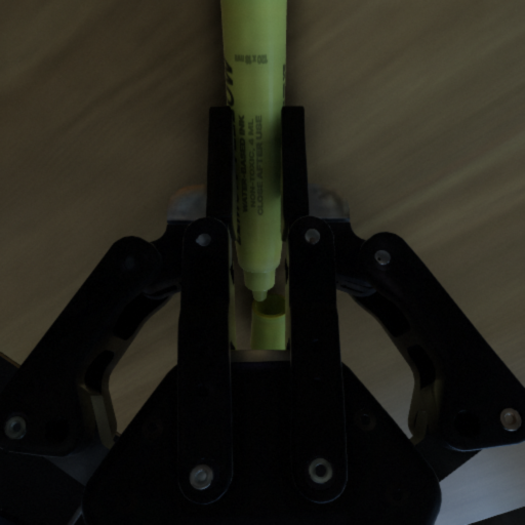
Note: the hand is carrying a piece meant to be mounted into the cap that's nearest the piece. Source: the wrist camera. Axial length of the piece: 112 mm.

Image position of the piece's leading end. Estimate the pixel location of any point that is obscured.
(260, 301)
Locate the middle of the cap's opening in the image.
(271, 304)
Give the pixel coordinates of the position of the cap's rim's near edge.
(271, 315)
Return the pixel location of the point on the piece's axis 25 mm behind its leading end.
(258, 248)
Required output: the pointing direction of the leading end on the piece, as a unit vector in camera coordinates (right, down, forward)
[0.01, 0.84, 0.55]
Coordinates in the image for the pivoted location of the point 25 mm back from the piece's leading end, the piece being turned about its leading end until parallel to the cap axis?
(258, 248)
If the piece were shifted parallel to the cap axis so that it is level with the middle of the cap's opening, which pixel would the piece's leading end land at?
(260, 305)
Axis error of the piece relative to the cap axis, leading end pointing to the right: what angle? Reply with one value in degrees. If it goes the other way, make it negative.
-1
